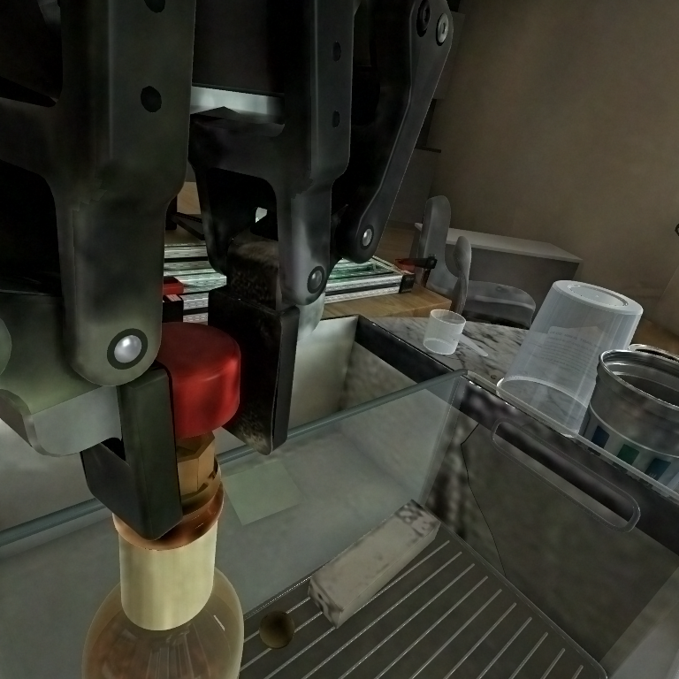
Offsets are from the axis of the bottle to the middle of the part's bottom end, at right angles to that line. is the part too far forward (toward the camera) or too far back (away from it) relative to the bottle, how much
too far forward, 3 mm

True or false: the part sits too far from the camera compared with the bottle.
False

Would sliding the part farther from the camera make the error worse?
No

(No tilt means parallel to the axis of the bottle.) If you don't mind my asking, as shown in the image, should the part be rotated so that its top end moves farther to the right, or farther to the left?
Its top end should move 2° farther to the right.

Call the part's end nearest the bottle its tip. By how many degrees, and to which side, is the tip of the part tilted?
2° to the right

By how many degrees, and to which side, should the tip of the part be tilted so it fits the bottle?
2° to the left

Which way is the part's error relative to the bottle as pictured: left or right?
Right

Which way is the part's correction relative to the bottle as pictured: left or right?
Left
